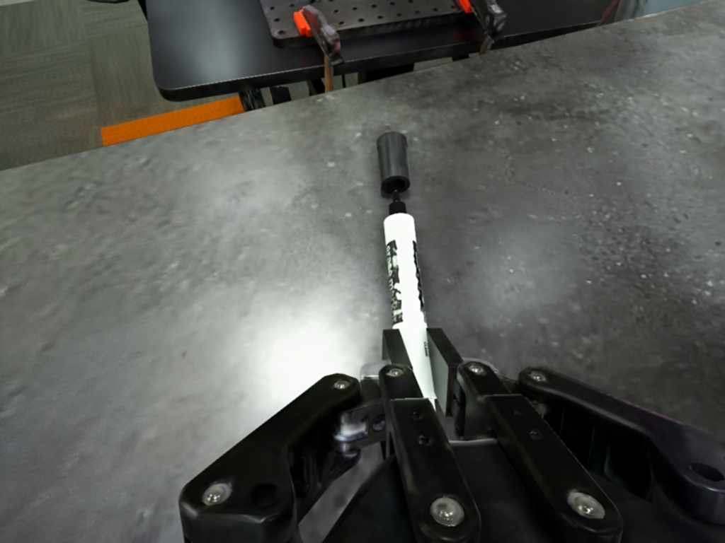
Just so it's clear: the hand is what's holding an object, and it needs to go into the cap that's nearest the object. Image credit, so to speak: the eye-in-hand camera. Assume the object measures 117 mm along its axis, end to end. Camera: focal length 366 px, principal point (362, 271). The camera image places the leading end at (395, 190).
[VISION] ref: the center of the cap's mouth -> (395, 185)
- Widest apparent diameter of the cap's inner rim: 19 px
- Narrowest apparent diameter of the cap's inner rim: 12 px
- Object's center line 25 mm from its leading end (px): (399, 228)
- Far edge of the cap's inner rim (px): (396, 191)
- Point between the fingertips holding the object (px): (410, 348)
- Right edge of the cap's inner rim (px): (405, 184)
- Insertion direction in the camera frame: [-0.04, -0.90, 0.43]
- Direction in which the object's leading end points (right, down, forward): [-0.04, -0.90, 0.43]
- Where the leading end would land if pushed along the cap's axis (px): (395, 187)
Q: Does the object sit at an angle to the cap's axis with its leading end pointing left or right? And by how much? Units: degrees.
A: 0.2 deg left
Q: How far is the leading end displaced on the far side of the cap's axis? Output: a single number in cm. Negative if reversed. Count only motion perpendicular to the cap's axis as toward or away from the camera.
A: 0.16
